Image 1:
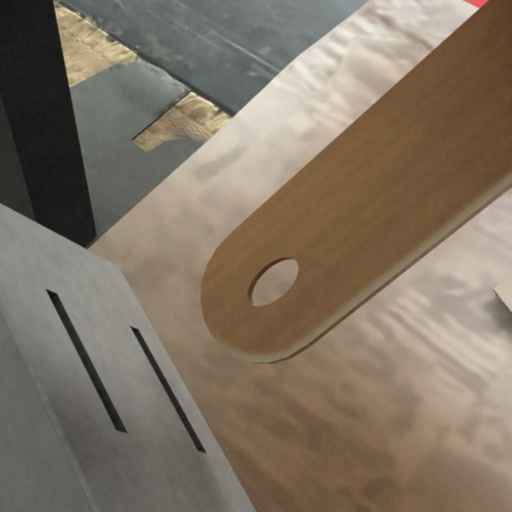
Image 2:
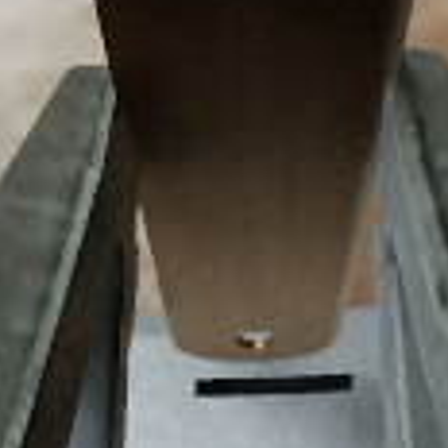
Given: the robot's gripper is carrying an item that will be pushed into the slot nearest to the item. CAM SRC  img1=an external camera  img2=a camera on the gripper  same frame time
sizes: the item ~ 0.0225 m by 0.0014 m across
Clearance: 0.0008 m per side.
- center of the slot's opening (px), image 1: [166, 387]
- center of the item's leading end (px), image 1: [213, 334]
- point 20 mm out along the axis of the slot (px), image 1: [268, 313]
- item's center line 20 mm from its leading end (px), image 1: [310, 252]
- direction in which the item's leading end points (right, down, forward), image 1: [-0.65, 0.63, 0.42]
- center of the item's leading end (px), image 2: [256, 358]
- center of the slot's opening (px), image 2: [274, 386]
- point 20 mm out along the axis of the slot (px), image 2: [278, 338]
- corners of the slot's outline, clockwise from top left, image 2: [194, 379], [353, 373], [355, 390], [194, 397]
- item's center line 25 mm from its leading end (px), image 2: [256, 311]
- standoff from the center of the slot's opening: 11 mm
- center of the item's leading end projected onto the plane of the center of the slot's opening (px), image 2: [255, 382]
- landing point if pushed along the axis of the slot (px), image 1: [160, 373]
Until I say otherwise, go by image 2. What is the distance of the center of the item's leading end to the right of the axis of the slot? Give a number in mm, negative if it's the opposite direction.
-3
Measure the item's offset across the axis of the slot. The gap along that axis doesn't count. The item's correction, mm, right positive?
3 mm
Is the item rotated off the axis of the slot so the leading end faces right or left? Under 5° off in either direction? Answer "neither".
neither
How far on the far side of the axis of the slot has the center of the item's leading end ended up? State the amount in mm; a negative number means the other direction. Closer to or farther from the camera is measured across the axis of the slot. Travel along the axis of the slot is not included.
0
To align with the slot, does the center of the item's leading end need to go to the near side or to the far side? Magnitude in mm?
0 mm
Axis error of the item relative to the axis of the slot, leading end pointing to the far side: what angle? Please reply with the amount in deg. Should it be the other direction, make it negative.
8
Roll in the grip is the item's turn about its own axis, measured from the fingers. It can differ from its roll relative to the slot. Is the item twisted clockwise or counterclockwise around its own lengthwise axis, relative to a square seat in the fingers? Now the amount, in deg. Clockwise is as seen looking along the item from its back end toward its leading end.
1° counterclockwise
